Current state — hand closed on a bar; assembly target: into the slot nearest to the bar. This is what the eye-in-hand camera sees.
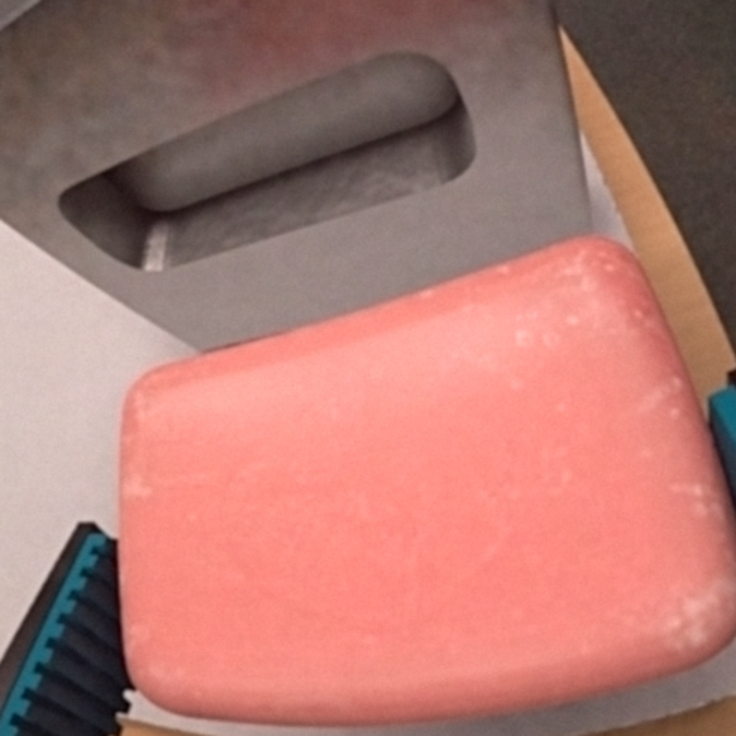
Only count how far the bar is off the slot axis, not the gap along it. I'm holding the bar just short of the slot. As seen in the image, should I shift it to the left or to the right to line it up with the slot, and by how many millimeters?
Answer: To the left, 19.1 mm

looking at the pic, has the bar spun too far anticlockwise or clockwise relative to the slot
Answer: clockwise

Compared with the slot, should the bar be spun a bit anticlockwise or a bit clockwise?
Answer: anticlockwise

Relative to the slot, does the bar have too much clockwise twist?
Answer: Yes.

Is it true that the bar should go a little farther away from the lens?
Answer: Yes

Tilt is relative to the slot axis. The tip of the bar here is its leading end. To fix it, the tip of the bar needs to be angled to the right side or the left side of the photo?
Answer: It needs to be angled to the right side.
